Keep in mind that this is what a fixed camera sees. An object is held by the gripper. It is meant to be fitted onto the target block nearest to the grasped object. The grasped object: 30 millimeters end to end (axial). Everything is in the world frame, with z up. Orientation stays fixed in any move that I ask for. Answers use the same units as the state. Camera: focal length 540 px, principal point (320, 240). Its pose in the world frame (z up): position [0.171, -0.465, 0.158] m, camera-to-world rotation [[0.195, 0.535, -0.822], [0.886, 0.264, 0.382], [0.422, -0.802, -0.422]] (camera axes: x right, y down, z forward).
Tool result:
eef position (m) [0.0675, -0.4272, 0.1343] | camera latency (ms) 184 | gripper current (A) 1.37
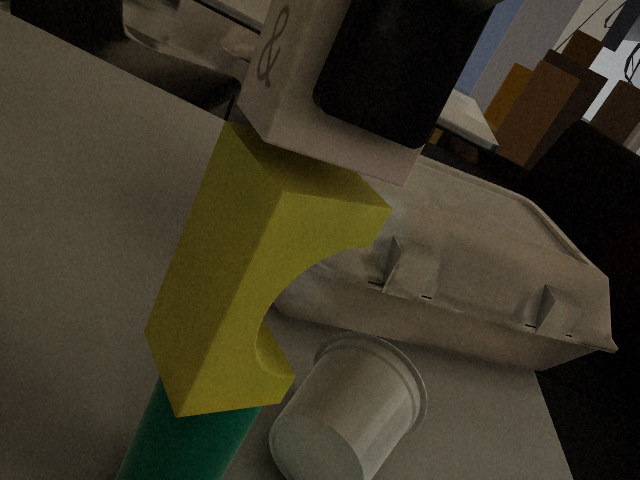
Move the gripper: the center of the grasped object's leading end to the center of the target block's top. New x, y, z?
[0.0679, -0.4267, 0.1299]
